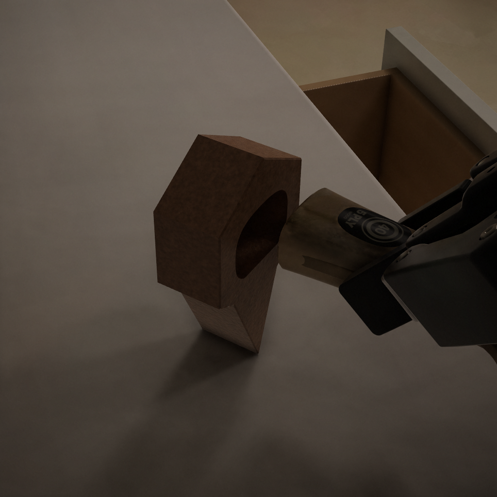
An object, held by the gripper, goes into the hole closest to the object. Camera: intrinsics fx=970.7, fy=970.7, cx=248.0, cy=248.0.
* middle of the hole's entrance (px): (262, 232)
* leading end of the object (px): (301, 225)
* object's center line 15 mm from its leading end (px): (337, 240)
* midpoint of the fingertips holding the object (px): (386, 277)
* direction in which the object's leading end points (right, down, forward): [-0.81, -0.37, 0.44]
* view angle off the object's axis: 66°
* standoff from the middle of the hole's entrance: 8.5 mm
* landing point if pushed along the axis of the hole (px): (280, 217)

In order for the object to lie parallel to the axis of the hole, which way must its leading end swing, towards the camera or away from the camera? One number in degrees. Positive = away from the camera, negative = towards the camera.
-3

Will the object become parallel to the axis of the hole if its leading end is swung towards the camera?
yes

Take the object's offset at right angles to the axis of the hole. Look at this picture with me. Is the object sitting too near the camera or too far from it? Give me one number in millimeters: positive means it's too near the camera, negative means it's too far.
-11.0 mm

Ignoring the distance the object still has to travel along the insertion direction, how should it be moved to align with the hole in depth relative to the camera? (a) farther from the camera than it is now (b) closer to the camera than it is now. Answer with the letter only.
b
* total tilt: 4°
